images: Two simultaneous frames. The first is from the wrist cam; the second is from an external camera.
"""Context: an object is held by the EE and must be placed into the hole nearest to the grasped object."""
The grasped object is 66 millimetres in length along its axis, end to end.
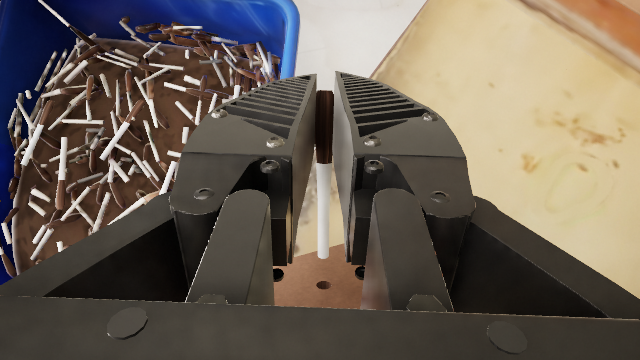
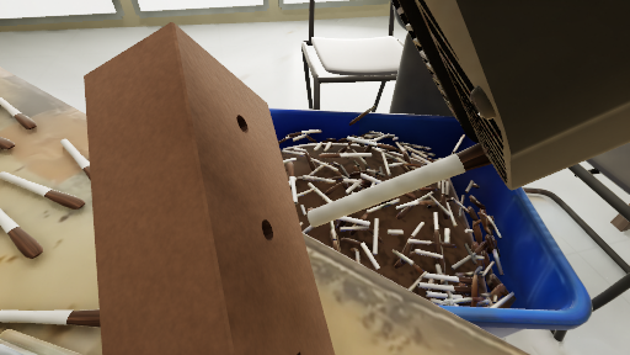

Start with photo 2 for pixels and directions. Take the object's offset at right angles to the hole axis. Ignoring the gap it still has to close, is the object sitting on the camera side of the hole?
No
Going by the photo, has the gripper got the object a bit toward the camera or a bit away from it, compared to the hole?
A bit away from the camera, 2.0 mm.
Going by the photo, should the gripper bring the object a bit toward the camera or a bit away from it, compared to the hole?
A bit toward the camera, 2.0 mm.
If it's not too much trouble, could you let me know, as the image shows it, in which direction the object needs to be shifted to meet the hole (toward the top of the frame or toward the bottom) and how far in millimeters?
Toward the top of the frame, 1.2 mm
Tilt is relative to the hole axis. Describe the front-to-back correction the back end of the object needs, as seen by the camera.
Leaning away from the camera
